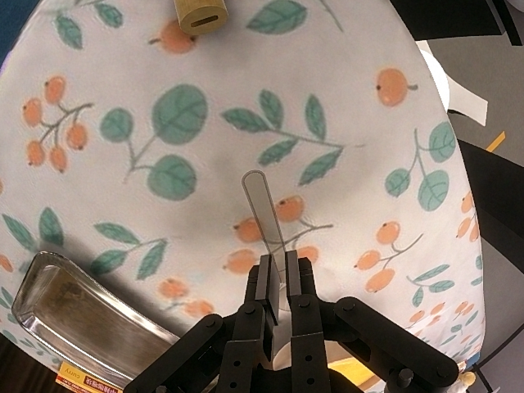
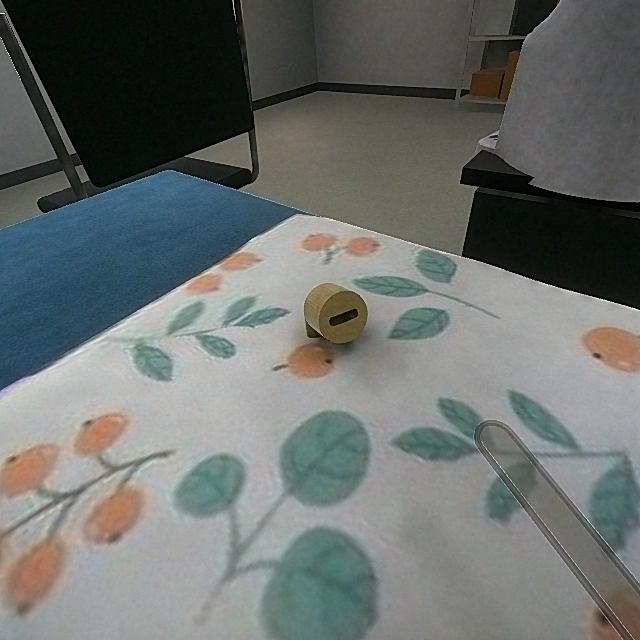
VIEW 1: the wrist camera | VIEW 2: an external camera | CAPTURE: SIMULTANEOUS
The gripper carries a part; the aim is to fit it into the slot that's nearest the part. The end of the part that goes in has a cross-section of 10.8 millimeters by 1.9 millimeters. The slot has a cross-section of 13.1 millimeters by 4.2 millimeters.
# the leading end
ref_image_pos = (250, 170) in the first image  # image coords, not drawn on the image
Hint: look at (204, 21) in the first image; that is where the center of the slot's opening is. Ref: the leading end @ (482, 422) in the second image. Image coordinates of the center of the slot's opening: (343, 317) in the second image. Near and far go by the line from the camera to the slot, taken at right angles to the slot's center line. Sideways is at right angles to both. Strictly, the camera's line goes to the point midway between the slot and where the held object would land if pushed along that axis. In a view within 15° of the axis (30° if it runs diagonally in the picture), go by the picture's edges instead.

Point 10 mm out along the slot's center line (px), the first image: (209, 37)
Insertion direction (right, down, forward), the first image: [-0.29, -0.95, -0.08]
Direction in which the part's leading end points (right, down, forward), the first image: [-0.24, -0.75, -0.61]
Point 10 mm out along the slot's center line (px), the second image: (355, 324)
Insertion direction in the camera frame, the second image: [-0.37, -0.27, 0.89]
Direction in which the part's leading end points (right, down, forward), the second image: [-0.44, -0.72, 0.54]
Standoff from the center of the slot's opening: 72 mm
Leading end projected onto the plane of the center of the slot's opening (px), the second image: (348, 331)
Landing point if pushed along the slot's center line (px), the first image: (208, 28)
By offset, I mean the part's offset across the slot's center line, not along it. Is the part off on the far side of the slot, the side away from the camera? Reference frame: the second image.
Yes
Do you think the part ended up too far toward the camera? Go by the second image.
No
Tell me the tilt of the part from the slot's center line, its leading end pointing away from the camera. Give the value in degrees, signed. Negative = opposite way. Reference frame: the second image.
-26.4
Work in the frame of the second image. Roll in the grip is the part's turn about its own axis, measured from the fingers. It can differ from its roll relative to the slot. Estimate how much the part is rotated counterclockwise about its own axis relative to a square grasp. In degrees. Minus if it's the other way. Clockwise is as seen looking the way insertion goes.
-15.4
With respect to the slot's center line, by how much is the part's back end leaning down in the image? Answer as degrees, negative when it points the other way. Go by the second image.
+20.7
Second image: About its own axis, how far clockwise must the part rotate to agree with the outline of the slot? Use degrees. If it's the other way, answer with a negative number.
-6.7
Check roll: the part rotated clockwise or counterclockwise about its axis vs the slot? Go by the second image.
Clockwise
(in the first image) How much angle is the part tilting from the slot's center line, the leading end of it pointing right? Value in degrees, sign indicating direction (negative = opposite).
-1.4
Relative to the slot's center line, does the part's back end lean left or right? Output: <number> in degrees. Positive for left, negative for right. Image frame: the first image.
-1.4
